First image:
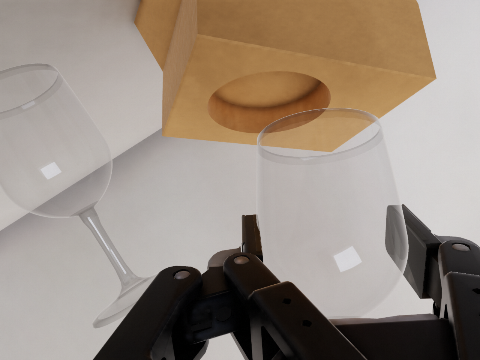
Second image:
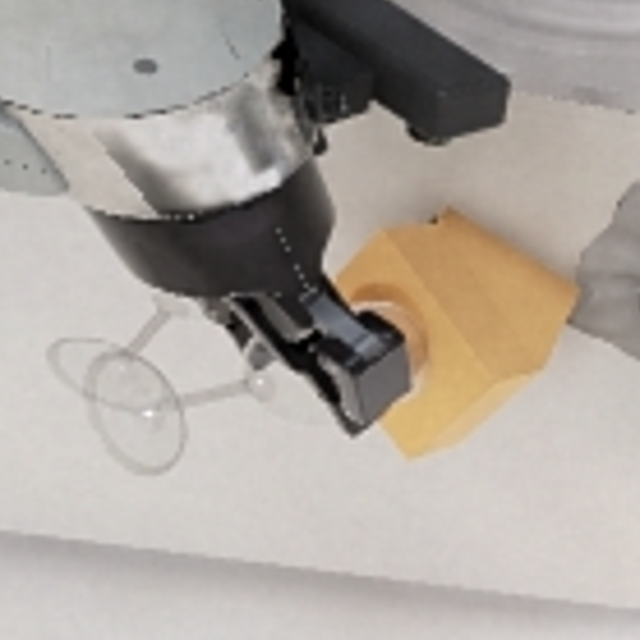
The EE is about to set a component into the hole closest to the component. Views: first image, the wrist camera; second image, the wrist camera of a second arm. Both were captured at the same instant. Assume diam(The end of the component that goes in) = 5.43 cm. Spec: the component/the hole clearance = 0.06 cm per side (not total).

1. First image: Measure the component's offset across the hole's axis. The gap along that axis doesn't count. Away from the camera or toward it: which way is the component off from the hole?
toward

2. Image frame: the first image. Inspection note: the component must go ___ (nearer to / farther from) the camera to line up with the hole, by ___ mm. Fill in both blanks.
Farther from, 1.4 mm

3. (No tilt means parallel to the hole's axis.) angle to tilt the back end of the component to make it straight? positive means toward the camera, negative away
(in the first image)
+2°

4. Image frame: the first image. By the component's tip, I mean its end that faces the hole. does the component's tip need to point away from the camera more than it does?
yes

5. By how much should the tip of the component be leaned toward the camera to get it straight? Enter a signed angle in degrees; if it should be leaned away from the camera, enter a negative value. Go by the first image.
-2°

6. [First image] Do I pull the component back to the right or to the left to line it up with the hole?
left

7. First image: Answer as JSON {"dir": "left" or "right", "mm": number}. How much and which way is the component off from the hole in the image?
{"dir": "right", "mm": 20.0}

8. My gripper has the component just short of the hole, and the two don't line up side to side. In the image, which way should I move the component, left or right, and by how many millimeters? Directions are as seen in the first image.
Left, 20.0 mm
